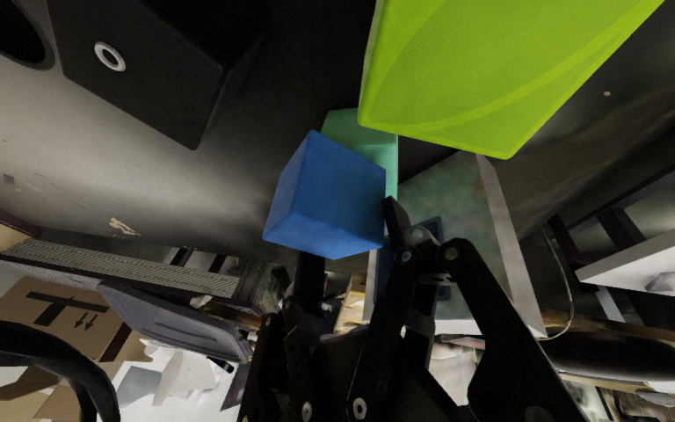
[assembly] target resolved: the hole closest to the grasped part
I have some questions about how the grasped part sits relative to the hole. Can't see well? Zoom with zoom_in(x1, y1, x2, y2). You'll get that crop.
zoom_in(240, 130, 510, 400)
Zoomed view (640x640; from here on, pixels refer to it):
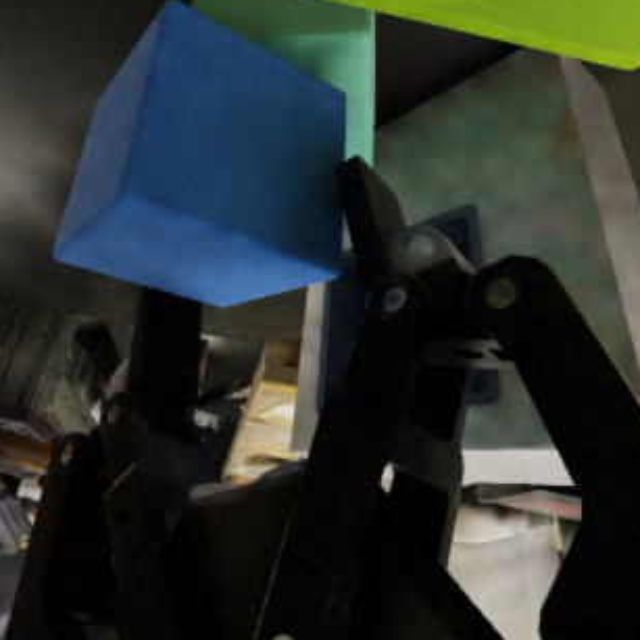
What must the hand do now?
Tilt the grasped part's tail end 9° up in the image, pivoting on its leading end. Roll it 6° counterclockwise, as seen from its tail end. Move the grasped part 10.8 mm down in the image. Then push it straight in.
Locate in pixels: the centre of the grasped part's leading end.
(282, 208)
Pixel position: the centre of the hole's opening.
(393, 312)
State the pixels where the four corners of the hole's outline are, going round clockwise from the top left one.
(332, 261), (470, 212), (486, 391), (320, 406)
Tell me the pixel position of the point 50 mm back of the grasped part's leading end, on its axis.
(130, 148)
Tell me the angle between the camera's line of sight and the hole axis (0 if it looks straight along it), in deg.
45°
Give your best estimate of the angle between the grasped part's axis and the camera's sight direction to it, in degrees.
60°
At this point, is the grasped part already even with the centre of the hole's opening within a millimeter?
no
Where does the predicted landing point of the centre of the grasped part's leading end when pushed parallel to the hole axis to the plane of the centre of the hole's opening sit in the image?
(407, 285)
